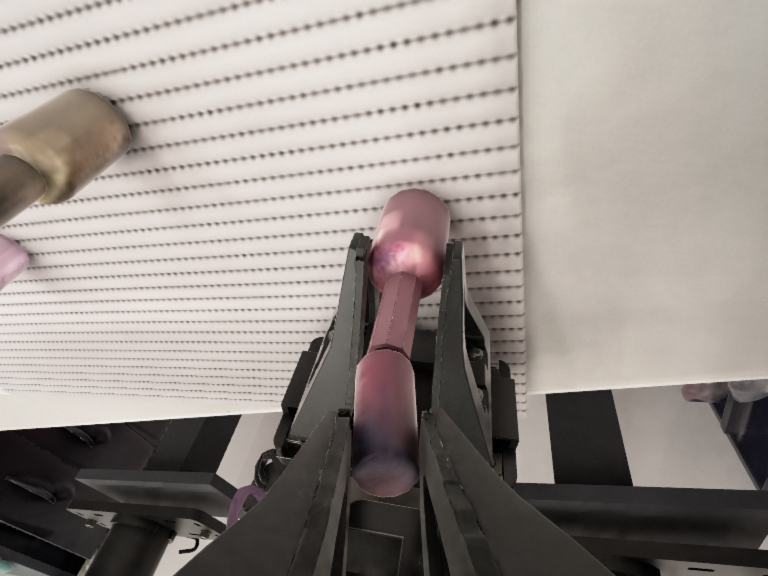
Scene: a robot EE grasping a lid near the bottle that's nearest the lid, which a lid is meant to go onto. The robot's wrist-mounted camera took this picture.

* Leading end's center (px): (384, 372)
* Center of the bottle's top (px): (388, 357)
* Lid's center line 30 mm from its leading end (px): (385, 462)
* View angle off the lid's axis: 39.0°
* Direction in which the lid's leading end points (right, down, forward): [0.00, -0.47, 0.88]
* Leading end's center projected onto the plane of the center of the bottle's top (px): (387, 356)
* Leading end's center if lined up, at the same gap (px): (385, 372)

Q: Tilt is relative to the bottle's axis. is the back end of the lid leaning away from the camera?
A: no

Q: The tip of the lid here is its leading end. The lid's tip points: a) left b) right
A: a
